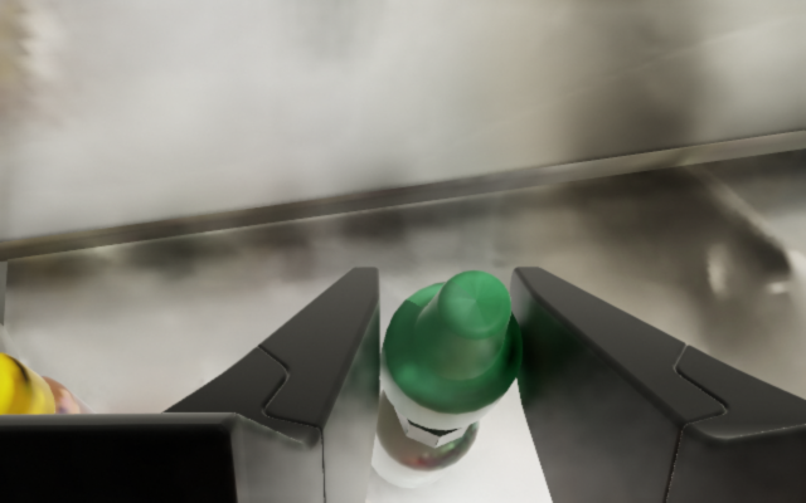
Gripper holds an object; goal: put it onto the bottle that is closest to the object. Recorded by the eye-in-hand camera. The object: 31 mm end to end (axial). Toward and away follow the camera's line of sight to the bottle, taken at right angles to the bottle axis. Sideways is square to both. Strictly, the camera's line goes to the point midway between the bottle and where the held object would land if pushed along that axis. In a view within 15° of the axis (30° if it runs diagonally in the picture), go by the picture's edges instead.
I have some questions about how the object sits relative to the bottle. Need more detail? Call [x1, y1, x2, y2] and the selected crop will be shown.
[280, 210, 570, 500]
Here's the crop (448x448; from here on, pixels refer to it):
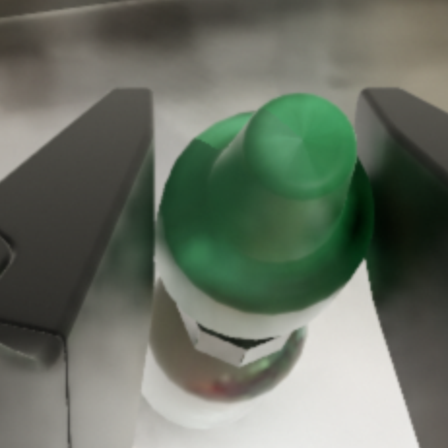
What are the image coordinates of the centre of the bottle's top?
(244, 283)
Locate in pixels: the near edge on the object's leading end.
(216, 336)
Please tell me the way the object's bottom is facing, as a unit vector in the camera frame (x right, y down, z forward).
[-0.03, 0.42, 0.91]
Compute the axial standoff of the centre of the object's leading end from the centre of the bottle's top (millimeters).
25.0
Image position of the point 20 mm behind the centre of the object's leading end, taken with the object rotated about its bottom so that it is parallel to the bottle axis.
(276, 175)
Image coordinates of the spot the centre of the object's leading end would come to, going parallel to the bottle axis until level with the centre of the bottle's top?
(230, 301)
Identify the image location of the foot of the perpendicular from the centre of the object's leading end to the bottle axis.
(268, 222)
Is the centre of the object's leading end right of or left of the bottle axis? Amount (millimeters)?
0.8 mm left
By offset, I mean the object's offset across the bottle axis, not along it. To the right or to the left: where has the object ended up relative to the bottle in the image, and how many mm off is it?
To the left, 0.8 mm
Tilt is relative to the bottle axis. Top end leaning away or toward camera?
toward
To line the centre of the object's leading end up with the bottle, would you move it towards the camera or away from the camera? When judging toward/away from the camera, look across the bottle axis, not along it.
Away
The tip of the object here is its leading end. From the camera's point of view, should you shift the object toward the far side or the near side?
The far side
